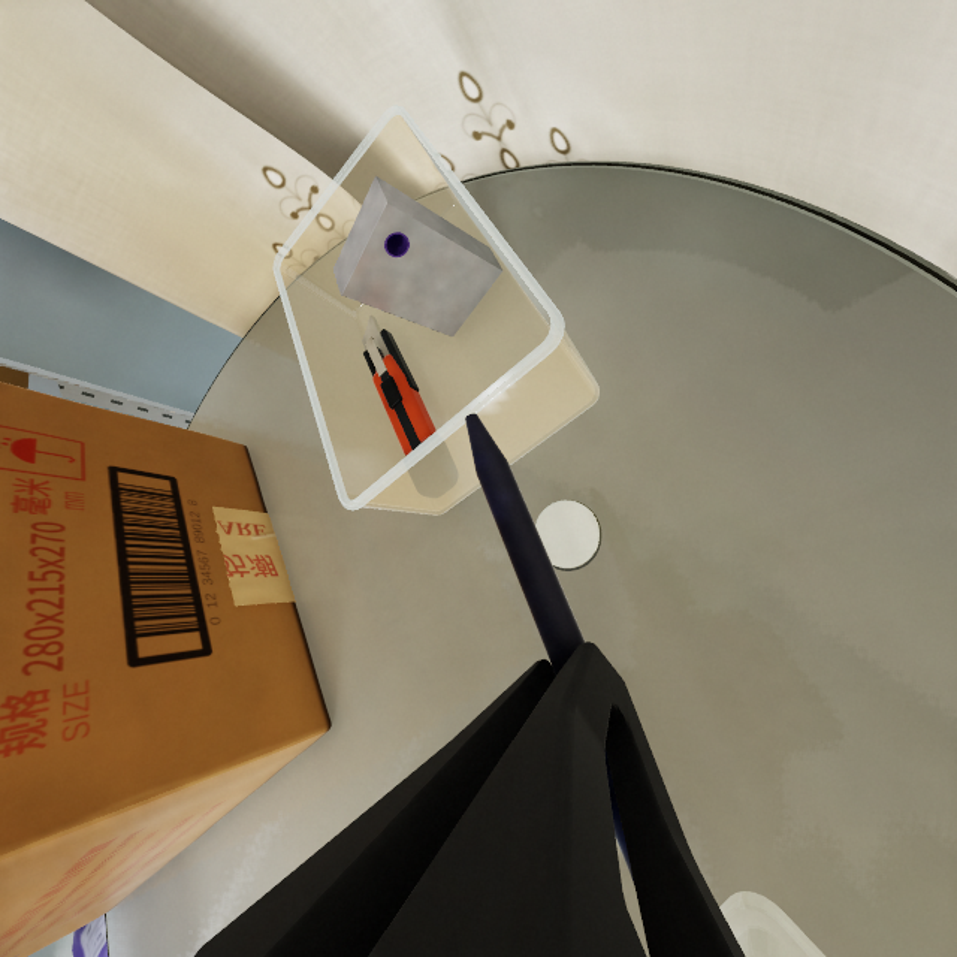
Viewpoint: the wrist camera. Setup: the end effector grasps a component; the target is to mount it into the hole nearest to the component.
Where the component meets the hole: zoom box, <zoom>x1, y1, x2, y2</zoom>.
<zoom>250, 120, 630, 500</zoom>
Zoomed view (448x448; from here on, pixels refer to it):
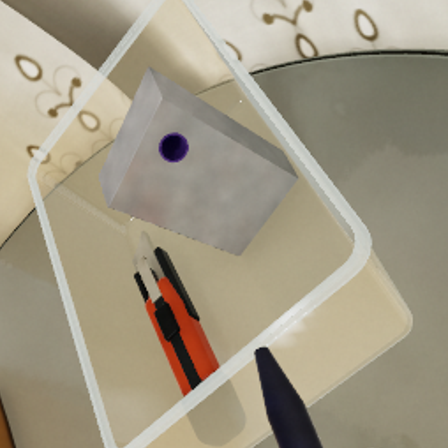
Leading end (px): (259, 347)
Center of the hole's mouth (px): (173, 148)
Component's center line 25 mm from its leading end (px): (294, 431)
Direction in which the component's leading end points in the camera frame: [-0.35, -0.88, 0.34]
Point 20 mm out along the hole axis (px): (189, 184)
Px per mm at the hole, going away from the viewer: 2.8
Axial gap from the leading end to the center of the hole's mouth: 9.0 cm
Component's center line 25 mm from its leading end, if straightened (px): (294, 428)
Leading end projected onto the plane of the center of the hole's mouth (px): (171, 141)

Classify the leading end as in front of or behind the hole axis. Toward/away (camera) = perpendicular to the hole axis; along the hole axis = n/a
In front

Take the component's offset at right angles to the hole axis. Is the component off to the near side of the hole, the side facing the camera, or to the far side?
near

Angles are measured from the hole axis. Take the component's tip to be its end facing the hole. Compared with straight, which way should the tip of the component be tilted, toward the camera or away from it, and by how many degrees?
Away from the camera, 5°
